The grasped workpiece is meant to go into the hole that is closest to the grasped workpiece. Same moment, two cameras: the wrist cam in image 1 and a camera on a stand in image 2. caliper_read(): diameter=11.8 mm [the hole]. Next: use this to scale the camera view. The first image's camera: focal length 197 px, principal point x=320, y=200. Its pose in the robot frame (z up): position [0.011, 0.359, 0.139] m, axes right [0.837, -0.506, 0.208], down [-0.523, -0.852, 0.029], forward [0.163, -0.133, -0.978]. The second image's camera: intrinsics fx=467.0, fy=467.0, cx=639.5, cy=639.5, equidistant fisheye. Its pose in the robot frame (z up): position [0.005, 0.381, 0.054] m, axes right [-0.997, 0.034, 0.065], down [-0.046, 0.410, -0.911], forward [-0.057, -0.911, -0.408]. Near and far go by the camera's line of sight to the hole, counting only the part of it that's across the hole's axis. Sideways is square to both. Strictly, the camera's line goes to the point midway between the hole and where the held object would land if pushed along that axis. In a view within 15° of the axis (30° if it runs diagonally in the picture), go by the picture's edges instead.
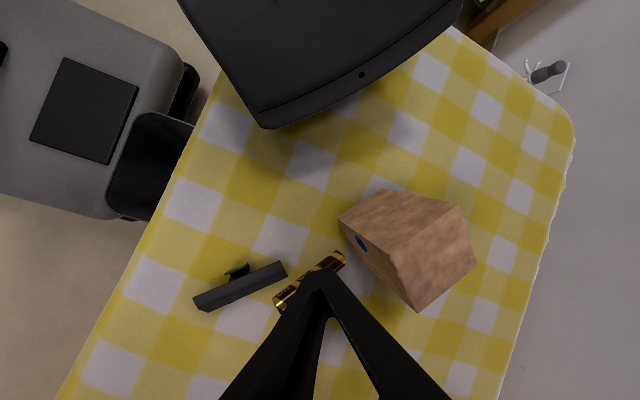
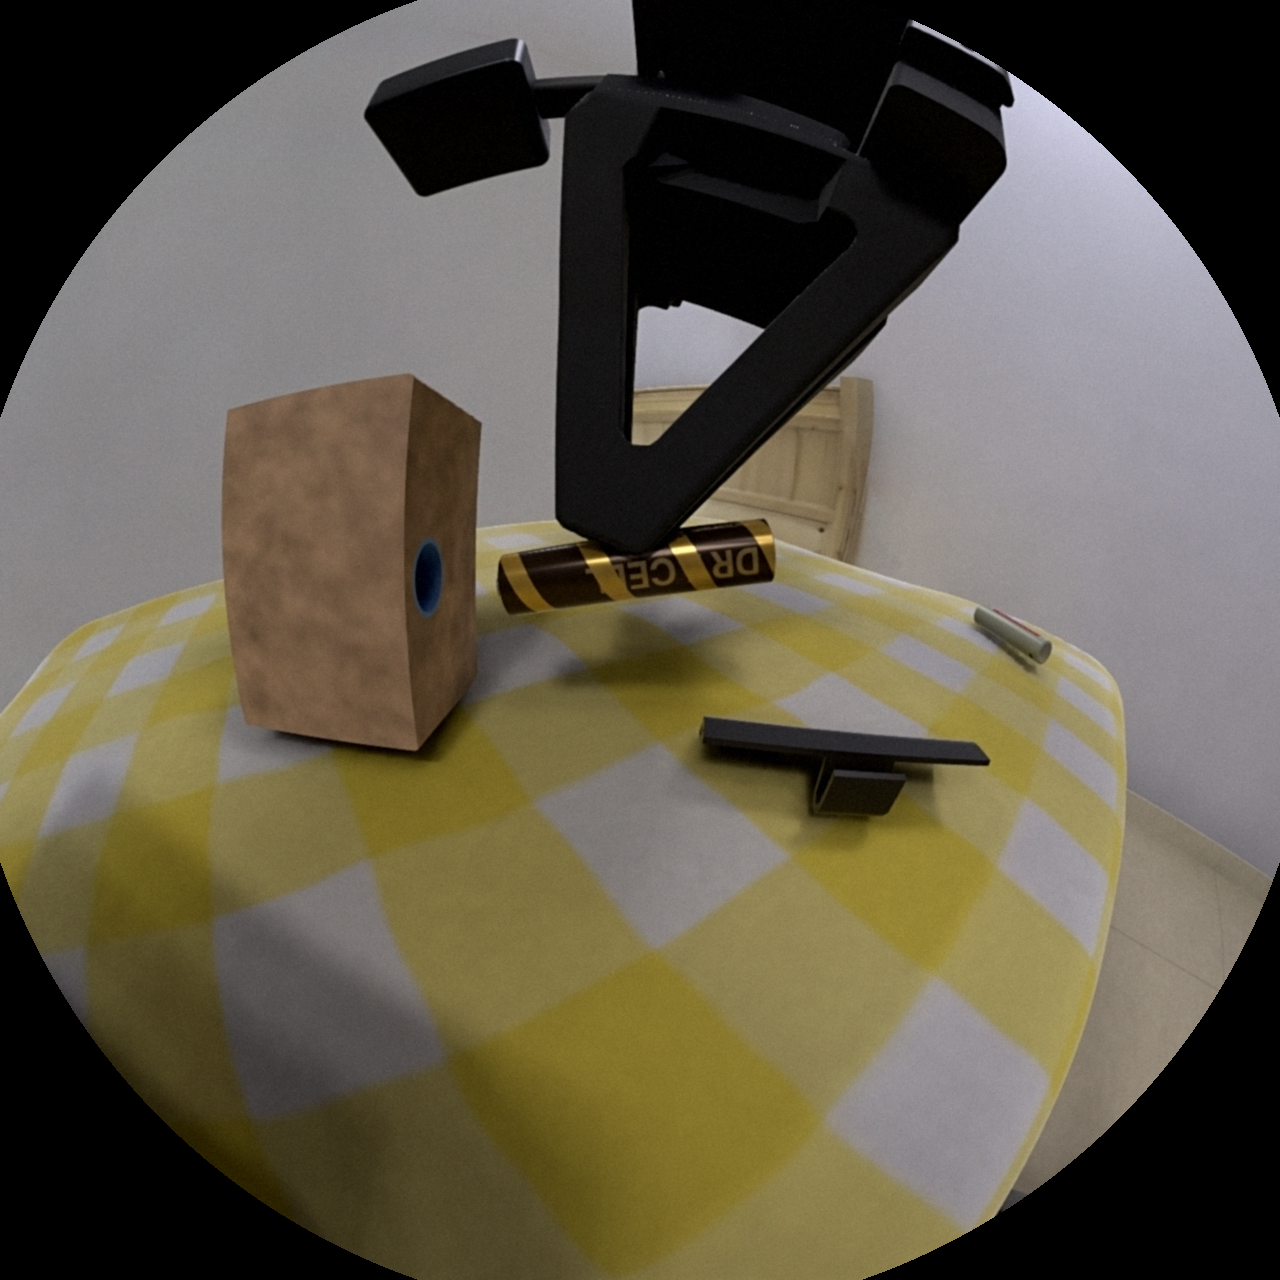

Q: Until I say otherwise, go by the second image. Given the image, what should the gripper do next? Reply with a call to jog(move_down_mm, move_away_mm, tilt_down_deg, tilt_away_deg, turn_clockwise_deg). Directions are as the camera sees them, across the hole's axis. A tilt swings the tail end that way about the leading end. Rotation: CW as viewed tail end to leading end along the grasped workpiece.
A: jog(-1.2, -1.0, 11, 6, 0)
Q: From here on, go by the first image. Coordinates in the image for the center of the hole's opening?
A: x=360, y=243
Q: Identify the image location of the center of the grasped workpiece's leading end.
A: x=343, y=255
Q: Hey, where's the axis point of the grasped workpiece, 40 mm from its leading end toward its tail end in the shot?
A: x=284, y=301
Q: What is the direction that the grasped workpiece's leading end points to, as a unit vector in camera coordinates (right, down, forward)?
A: [0.79, -0.49, 0.36]
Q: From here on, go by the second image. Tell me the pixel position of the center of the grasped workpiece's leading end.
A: x=500, y=586
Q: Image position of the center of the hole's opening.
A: x=429, y=577
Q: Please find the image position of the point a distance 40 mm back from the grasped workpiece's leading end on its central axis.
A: x=743, y=552
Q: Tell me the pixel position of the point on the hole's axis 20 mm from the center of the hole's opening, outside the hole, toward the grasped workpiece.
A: x=543, y=580
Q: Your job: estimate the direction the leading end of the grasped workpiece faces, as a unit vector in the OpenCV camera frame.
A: [-0.99, 0.13, 0.06]
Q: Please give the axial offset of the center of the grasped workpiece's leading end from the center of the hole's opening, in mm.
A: 12.6 mm
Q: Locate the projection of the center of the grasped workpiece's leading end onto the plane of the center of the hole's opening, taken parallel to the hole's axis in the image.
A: x=431, y=585
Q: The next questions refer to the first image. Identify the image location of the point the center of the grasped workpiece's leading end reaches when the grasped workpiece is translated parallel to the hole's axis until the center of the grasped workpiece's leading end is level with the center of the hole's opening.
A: x=360, y=243
